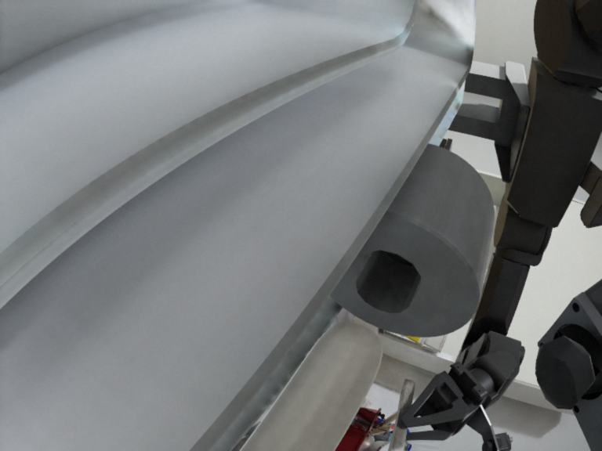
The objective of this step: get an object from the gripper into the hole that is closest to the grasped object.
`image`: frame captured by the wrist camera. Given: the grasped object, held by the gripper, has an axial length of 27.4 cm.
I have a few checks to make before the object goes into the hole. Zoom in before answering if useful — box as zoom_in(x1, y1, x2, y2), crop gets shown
zoom_in(240, 191, 500, 451)
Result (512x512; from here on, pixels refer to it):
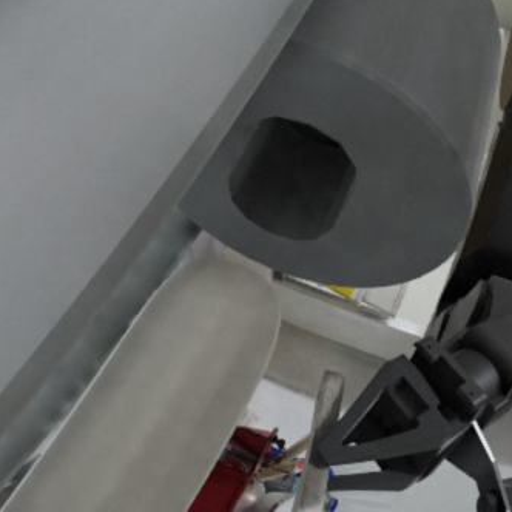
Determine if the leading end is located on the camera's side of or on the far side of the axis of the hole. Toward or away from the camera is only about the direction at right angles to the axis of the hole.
Far side
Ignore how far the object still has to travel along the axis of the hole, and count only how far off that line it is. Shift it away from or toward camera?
Toward
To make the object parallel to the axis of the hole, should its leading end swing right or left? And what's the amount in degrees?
Left, 0.4°
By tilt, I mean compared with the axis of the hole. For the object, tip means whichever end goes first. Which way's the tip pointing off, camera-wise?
Toward the camera.
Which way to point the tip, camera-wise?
Away from the camera.
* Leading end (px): (238, 283)
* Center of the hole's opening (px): (287, 185)
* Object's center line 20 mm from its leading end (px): (157, 420)
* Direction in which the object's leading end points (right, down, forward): [0.53, -0.66, 0.54]
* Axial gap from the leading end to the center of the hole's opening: 15 mm
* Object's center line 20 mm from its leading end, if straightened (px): (159, 419)
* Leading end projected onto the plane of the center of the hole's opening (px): (283, 196)
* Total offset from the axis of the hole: 3 mm
